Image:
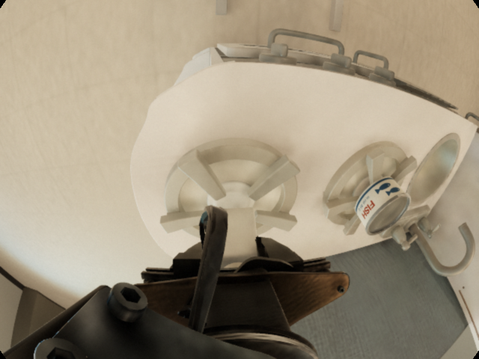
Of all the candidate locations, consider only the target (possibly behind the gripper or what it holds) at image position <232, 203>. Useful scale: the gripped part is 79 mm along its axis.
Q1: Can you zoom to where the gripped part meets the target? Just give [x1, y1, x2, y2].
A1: [160, 160, 300, 300]
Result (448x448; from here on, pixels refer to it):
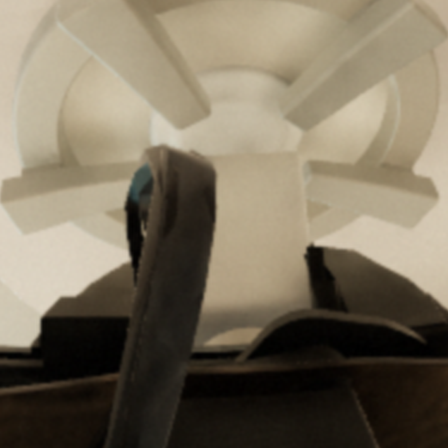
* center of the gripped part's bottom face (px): (235, 211)
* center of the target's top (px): (231, 140)
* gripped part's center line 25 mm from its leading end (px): (239, 263)
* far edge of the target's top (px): (236, 177)
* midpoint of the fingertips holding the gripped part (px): (243, 300)
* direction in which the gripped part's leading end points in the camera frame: [-0.07, -0.31, 0.95]
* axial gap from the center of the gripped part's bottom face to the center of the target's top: 23.5 mm
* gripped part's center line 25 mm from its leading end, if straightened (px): (246, 287)
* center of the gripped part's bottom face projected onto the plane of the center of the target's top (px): (226, 149)
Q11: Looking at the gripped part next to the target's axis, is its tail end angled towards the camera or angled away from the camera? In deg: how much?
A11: 22° towards
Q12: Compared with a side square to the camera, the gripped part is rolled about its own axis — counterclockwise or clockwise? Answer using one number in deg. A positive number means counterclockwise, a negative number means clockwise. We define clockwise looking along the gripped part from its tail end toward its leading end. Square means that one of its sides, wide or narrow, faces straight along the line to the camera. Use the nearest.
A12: -2
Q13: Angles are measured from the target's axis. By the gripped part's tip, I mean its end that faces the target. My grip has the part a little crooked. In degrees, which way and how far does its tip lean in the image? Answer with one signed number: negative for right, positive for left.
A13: -2°
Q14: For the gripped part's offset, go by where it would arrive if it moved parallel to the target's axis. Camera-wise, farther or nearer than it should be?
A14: Farther
